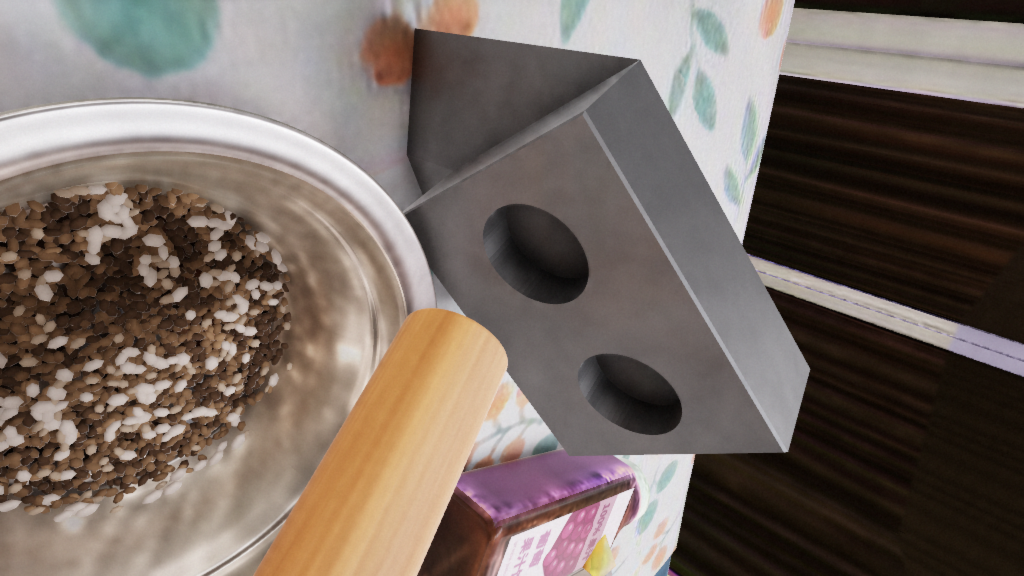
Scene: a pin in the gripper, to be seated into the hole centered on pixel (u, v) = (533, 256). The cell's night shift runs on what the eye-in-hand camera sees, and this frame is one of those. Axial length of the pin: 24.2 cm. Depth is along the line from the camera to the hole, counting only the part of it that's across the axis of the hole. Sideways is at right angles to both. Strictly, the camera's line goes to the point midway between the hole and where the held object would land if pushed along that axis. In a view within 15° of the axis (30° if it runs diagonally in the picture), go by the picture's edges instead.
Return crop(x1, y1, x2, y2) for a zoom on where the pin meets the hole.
crop(140, 56, 660, 576)
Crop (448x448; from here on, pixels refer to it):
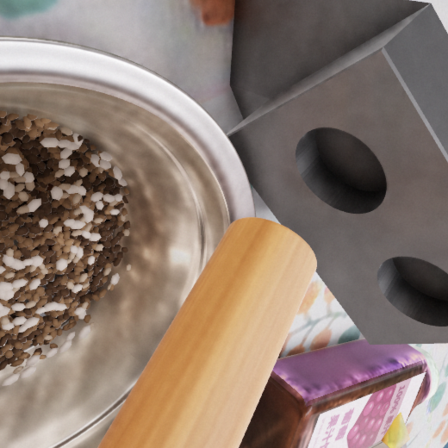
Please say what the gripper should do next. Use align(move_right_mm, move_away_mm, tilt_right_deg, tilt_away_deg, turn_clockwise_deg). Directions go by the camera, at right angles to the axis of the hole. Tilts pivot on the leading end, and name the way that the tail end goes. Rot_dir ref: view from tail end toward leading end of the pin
align(0.2, -18.7, -12, -1, 0)
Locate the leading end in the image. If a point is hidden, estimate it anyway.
[273, 247]
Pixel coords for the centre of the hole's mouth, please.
[339, 172]
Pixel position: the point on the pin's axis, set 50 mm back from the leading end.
[181, 425]
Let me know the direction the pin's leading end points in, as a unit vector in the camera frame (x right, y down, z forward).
[0.34, -0.72, 0.61]
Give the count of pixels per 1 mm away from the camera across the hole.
2.5
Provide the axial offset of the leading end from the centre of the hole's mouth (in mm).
20.1 mm
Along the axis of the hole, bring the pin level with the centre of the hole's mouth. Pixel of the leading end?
[310, 204]
